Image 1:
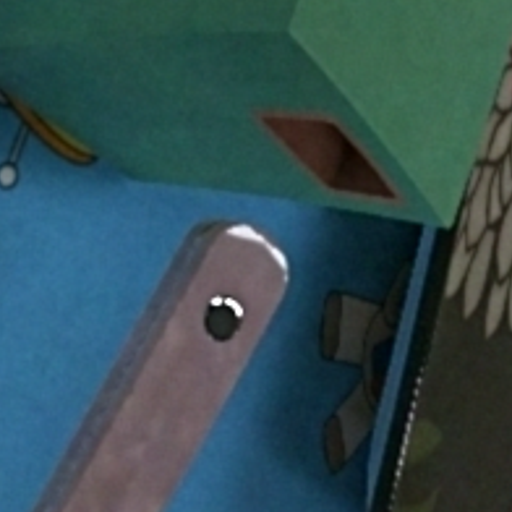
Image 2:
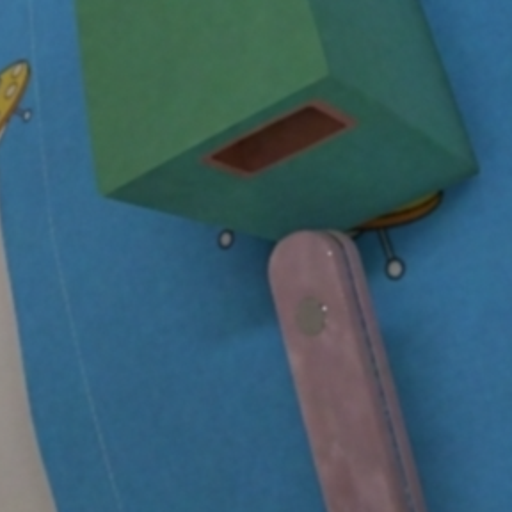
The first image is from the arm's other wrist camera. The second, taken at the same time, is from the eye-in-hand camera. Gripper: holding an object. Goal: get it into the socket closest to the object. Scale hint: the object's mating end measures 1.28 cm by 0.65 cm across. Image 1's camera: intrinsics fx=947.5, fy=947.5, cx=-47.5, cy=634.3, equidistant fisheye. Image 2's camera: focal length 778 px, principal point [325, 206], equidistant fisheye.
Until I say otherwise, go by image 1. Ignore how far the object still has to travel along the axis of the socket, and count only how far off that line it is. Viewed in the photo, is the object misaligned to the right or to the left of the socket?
Left
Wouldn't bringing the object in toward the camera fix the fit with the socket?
Yes
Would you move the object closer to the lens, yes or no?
Yes
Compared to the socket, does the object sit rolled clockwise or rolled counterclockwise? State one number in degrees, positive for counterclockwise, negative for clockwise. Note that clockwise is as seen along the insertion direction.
13
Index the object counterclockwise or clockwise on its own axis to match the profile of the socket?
clockwise
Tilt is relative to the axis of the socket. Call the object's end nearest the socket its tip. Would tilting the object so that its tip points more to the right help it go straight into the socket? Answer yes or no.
no
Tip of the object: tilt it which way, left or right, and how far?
6° to the left
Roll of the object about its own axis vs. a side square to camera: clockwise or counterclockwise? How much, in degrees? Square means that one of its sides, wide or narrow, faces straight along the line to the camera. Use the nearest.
34° clockwise
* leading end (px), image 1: [253, 230]
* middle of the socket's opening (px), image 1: [331, 158]
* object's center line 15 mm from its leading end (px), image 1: [195, 336]
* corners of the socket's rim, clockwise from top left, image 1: [256, 116], [335, 122], [400, 200], [327, 188]
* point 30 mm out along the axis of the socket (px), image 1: [242, 379]
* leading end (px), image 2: [304, 233]
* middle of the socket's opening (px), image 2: [278, 141]
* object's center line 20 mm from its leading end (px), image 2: [340, 370]
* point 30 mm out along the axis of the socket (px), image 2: [331, 348]
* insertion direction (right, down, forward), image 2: [-0.24, -0.91, 0.33]
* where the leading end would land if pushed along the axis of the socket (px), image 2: [285, 156]
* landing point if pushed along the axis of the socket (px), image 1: [288, 144]
